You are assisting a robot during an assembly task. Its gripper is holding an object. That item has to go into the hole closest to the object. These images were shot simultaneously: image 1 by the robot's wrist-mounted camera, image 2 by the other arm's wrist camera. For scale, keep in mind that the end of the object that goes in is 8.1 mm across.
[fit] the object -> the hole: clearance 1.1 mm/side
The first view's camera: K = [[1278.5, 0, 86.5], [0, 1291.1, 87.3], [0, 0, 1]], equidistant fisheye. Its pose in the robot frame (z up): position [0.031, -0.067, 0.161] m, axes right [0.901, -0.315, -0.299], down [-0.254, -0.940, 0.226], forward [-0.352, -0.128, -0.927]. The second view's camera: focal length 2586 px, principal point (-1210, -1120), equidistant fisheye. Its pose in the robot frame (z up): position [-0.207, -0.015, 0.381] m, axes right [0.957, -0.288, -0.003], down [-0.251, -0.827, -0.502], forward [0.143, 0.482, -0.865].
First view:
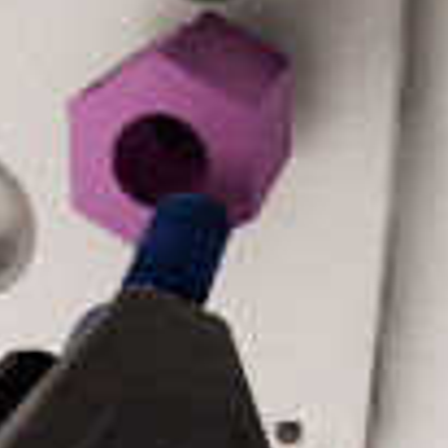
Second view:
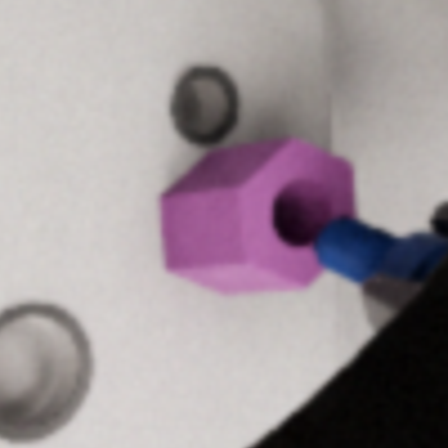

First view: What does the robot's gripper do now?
Swing the object's tail end 16.1° up in the image, pivoting on its leading end. Shift the object 4.2 mm left and 5.2 mm up in the image. Then guide it straight in.
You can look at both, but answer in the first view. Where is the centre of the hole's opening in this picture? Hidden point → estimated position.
(159, 162)
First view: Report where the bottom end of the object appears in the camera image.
(192, 222)
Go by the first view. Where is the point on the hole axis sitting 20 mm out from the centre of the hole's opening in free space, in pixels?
(103, 226)
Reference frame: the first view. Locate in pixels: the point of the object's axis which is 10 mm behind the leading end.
(168, 283)
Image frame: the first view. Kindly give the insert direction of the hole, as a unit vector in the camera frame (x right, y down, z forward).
[0.30, -0.23, 0.93]
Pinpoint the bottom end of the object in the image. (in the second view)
(336, 242)
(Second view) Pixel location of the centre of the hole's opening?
(301, 212)
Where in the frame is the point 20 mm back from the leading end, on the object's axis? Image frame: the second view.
(410, 273)
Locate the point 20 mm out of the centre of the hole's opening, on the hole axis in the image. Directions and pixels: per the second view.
(375, 203)
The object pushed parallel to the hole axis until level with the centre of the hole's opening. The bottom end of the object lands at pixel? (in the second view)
(326, 243)
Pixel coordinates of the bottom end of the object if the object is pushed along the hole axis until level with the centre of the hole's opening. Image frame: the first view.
(197, 214)
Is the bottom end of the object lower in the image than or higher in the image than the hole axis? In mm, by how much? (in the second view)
Lower, 5.0 mm
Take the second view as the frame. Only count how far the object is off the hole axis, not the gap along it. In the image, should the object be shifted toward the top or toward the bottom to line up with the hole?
Toward the top
